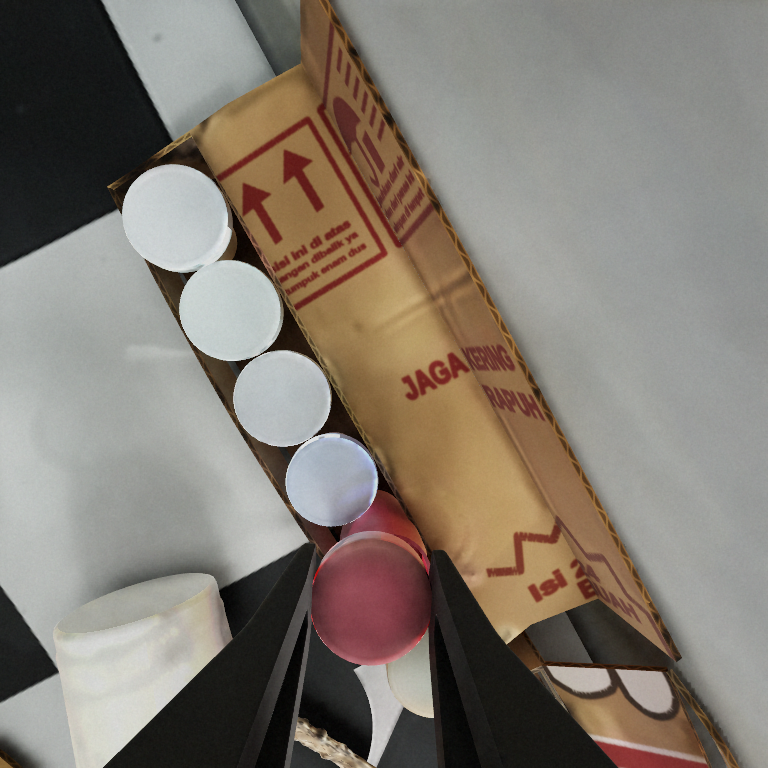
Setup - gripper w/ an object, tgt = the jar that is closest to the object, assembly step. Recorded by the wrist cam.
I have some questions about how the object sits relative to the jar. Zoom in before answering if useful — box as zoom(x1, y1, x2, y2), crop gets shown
zoom(230, 470, 470, 710)
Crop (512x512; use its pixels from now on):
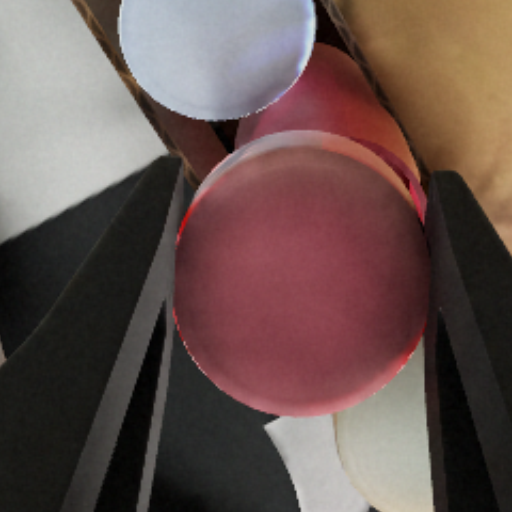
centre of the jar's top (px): [335, 230]
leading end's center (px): [302, 255]
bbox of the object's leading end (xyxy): [178, 129, 425, 384]
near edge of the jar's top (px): [318, 137]
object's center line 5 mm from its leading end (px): [302, 269]
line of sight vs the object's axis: 17.9 deg
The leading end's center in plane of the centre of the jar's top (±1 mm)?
no
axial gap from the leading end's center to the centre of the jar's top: 7 mm
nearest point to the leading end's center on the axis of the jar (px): [340, 254]
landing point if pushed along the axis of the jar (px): [298, 230]
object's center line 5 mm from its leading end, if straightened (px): [305, 276]
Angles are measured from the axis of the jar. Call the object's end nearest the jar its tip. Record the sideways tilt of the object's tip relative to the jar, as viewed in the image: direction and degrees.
Right, 2.5°
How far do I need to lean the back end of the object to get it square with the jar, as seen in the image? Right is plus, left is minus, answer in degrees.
2.5°
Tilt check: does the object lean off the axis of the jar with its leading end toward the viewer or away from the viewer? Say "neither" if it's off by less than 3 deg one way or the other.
away
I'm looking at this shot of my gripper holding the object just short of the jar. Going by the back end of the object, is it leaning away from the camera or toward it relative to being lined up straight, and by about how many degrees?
Toward the camera, 9.5°
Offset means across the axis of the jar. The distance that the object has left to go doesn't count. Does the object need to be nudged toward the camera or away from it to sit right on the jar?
Away from it
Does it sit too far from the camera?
No.
